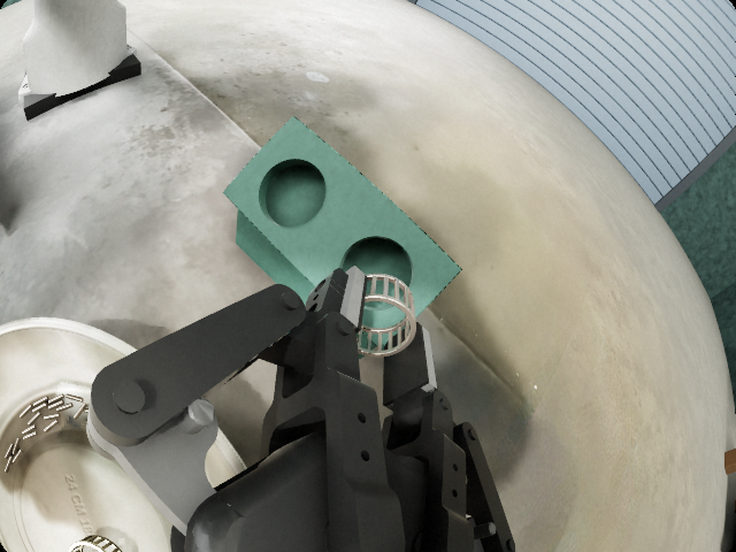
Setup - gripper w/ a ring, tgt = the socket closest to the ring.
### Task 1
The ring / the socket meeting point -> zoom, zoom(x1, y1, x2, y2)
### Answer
zoom(250, 210, 470, 430)
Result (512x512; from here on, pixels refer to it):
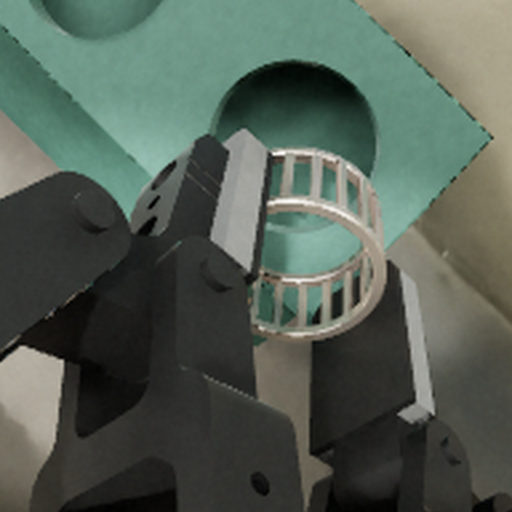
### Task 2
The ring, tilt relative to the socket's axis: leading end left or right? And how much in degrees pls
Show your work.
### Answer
Leading end at (297, 218)
10 mm back along its center line: (295, 250)
If it were straight, that would be at (296, 225)
The difference has a component of 1.4 px left
At about 5.38 px/mm, that's 1.4 / 5.38 = 0.3 mm
Its rear end leans asin(0.3 / 10) = 2° that way, so its leading end points right
Answer: Right, 2 degrees
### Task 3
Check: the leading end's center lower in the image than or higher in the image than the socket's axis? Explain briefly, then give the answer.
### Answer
Leading end at (297, 218), socket at (293, 147)
Gap along the axis ≈ 16.9 mm
Pushed straight in, it lands at (299, 208)
Its miss has a component of 61.5 px toward the bottom of the picture
Scale that way ≈ 4.54 px/mm
Offset = 61.5 / 4.54 = 13.5 mm
Answer: Lower
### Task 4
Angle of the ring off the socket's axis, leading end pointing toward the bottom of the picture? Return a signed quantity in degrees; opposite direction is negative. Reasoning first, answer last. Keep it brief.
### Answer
Leading end at (297, 218)
10 mm back along its center line: (295, 250)
If it were straight, that would be at (296, 225)
The difference has a component of 25.7 px toward the bottom of the picture
At about 5.33 px/mm, that's 25.7 / 5.33 = 4.8 mm
Its rear end leans asin(4.8 / 10) = 29° that way, so its leading end points toward the top of the picture
Answer: -29
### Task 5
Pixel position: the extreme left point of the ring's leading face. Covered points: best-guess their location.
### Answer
(214, 216)
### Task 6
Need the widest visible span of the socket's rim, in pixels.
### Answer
174 px
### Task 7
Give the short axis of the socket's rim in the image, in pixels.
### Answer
172 px
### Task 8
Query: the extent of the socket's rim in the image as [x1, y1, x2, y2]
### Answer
[207, 60, 380, 233]
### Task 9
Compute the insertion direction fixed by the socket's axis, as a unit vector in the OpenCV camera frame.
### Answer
[0.05, -0.04, 1.00]
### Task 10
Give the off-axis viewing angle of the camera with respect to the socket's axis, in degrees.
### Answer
2 degrees
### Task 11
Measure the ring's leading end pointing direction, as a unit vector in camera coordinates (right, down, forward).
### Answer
[0.07, -0.51, 0.85]
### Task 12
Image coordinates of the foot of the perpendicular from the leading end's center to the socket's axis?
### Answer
(291, 149)
